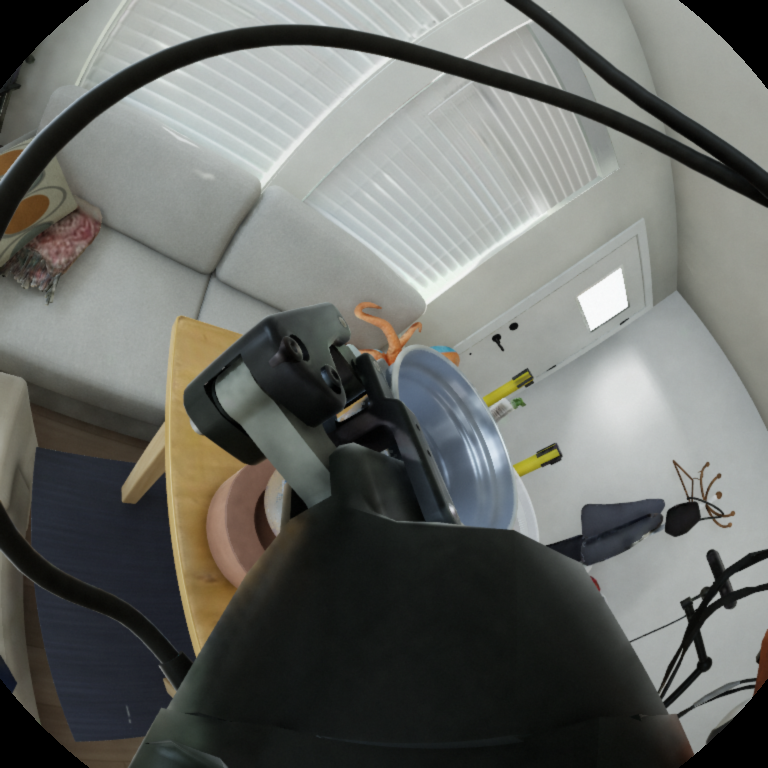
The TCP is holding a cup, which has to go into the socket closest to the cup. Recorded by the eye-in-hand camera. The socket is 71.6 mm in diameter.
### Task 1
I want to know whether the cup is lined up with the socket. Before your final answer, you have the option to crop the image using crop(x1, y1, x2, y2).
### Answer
crop(140, 260, 580, 700)
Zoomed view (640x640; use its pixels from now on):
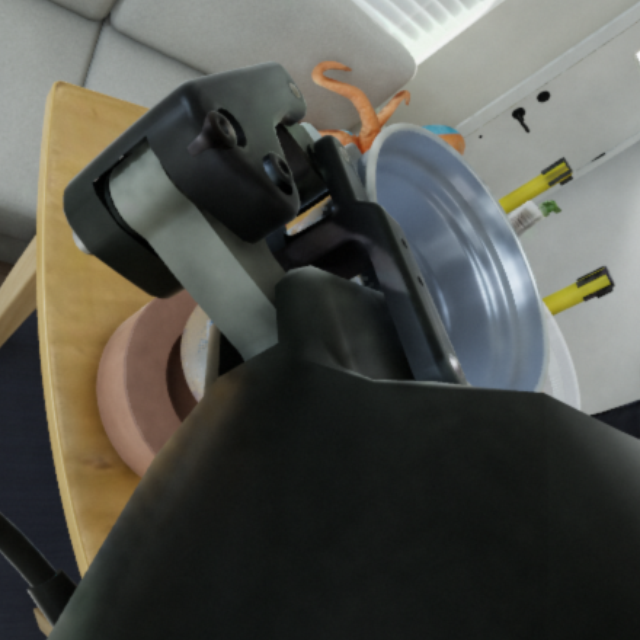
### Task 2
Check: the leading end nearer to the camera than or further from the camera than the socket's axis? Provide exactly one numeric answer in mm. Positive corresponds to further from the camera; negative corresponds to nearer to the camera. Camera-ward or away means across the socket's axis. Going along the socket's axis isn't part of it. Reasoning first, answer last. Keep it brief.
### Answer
Leading end at (243, 362), socket at (228, 385)
Gap along the axis ≈ 30.6 mm
Pushed straight in, it lands at (208, 376)
Its miss has a component of 15.1 px nearer to the camera
Scale that way ≈ 1.58 px/mm
Offset = 15.1 / 1.58 = 9.6 mm
So: -9.6
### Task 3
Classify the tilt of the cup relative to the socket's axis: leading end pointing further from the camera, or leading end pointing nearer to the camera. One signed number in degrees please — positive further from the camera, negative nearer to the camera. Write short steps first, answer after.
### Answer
Leading end at (243, 362)
50 mm back along its center line: (316, 332)
If it were straight, that would be at (316, 329)
The difference has a component of 1.9 px nearer to the camera
At about 1.72 px/mm, that's 1.9 / 1.72 = 1.1 mm
Its back end leans asin(1.1 / 50) = 1° that way, so its leading end points further from the camera
So: +1
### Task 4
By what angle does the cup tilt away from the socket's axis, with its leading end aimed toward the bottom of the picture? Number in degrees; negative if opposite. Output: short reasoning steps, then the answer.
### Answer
Leading end at (243, 362)
50 mm back along its center line: (316, 332)
If it were straight, that would be at (316, 329)
The difference has a component of 2.5 px toward the bottom of the picture
At about 2.57 px/mm, that's 2.5 / 2.57 = 1.0 mm
Its back end leans asin(1.0 / 50) = 1° that way, so its leading end points toward the top of the picture
So: -1
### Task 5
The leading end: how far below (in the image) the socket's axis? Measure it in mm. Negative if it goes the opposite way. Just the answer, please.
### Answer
-7.6
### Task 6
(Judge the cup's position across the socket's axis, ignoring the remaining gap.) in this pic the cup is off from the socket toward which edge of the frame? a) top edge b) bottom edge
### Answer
a
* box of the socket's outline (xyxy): [166, 319, 282, 453]
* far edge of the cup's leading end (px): (290, 343)
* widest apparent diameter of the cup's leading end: 143 px
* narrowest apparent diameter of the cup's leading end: 112 px
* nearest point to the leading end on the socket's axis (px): (264, 371)
